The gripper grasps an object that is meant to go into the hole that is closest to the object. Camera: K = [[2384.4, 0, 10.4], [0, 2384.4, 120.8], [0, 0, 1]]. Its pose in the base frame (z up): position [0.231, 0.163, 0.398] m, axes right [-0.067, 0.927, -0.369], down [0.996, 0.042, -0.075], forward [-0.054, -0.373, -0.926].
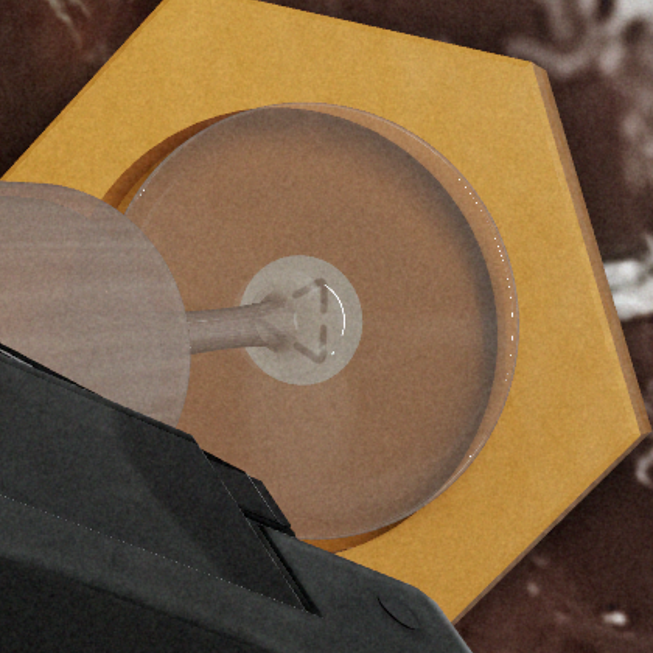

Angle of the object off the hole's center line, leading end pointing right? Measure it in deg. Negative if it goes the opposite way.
4
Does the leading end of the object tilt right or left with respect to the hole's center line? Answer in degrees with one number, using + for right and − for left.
4
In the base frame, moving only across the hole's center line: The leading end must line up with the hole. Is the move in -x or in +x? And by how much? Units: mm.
+x, 3 mm
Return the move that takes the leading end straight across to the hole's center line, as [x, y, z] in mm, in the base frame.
[2.6, -6.8, 0.0]
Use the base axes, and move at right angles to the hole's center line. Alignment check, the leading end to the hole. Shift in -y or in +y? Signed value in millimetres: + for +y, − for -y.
-7
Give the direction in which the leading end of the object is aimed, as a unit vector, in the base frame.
[-0.04, 0.06, -1.00]
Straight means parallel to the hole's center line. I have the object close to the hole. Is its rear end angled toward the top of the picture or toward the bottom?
Bottom
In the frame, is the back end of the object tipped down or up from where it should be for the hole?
down
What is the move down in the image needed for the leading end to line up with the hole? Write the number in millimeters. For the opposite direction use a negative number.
2
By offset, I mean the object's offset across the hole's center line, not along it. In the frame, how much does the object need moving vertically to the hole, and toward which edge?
2 mm, toward the bottom edge
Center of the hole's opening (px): x=271, y=332
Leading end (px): x=303, y=319
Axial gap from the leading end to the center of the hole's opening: 5 mm
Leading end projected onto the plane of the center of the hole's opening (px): x=312, y=319
